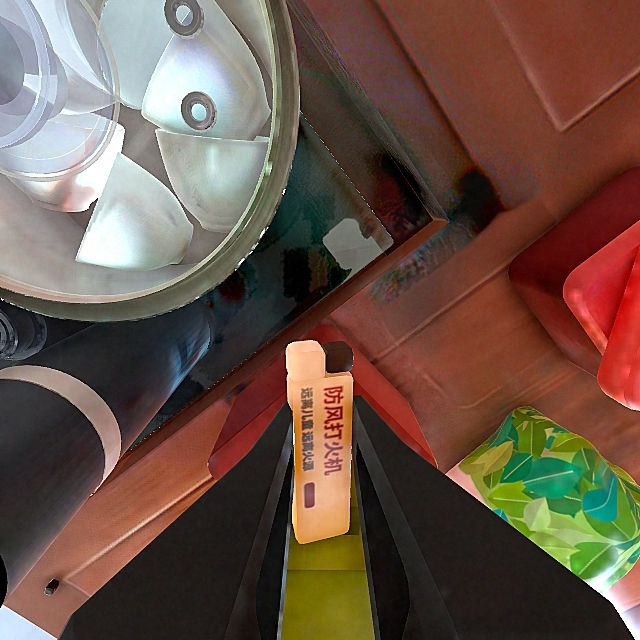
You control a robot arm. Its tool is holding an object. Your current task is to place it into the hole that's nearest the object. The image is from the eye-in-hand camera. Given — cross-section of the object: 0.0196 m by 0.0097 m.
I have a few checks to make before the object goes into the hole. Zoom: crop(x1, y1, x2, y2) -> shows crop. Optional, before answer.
crop(130, 310, 420, 600)
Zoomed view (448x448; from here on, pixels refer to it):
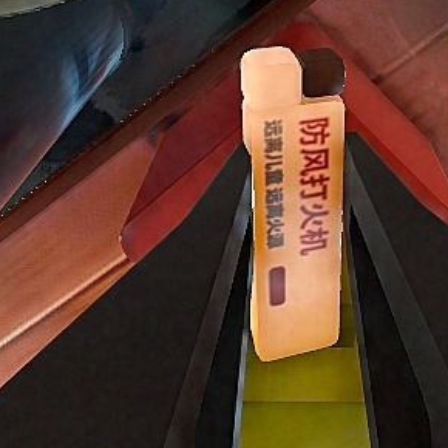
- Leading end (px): x=294, y=338
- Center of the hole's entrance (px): x=316, y=324
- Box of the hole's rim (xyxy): [269, 303, 365, 347]
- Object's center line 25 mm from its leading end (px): x=294, y=252
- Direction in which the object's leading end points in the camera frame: [0.01, 0.95, 0.30]
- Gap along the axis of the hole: 1 mm
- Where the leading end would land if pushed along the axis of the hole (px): x=294, y=342
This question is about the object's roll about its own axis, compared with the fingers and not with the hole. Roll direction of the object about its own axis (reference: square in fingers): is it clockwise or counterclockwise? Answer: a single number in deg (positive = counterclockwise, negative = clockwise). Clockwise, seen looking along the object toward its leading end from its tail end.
14
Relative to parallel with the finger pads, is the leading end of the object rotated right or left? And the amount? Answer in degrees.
0 degrees
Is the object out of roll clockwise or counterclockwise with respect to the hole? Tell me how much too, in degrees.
15 degrees counterclockwise
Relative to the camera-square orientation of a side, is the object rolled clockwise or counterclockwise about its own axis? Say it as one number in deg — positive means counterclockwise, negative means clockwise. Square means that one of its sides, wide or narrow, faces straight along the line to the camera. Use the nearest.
15
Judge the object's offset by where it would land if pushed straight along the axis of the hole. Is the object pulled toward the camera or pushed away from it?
pulled
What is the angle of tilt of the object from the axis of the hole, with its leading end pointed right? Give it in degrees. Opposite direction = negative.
1
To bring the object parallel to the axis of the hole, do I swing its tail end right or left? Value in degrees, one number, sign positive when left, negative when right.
-1
